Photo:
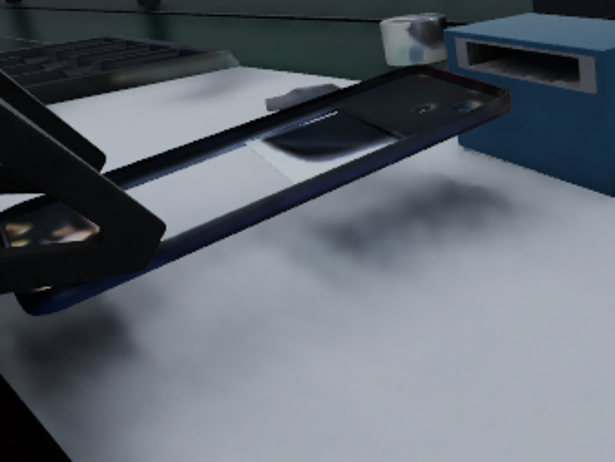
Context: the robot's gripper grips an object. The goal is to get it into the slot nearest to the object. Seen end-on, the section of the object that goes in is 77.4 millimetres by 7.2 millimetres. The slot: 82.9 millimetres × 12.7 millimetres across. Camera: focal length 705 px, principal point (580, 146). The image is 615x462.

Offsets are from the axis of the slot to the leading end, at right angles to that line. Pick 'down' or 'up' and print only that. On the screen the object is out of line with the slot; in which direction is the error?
down

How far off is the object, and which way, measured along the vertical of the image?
2.9 mm toward the bottom

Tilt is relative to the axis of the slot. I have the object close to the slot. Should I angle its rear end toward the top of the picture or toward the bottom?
Top

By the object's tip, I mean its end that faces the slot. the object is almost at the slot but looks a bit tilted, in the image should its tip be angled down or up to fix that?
its tip should be angled down.

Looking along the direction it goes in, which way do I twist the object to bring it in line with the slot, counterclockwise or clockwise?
Twist it 3° counterclockwise.

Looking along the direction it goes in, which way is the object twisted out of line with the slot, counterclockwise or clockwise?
It's twisted 3° clockwise out of line.

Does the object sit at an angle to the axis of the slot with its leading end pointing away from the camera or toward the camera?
Toward
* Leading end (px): (465, 82)
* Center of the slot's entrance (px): (518, 62)
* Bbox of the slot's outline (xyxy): [465, 41, 580, 88]
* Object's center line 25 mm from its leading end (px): (415, 101)
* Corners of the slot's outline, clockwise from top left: (465, 41), (578, 58), (580, 88), (468, 66)
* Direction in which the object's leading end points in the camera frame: [0.73, -0.37, 0.58]
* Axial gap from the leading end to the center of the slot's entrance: 29.2 mm
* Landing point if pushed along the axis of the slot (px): (518, 69)
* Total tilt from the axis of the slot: 6°
